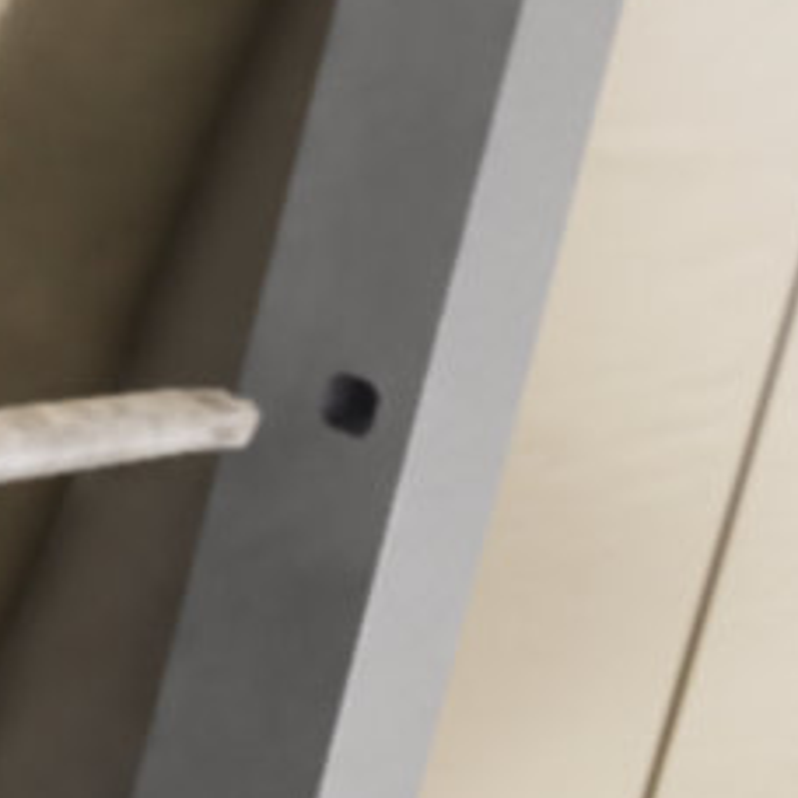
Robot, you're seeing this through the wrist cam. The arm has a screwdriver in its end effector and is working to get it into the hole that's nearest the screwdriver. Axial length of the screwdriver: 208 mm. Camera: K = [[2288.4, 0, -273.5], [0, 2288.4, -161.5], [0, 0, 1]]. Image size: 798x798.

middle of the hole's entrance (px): (349, 404)
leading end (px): (253, 416)
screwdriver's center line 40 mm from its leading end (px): (39, 443)
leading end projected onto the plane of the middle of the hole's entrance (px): (389, 402)
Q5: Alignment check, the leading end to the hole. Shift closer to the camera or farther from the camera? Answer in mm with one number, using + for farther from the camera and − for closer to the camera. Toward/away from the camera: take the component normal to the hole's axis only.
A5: 5
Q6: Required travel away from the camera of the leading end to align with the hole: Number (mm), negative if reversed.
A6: 5
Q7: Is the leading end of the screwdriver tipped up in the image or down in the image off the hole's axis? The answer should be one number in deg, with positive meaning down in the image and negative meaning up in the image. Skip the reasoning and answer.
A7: -0.7
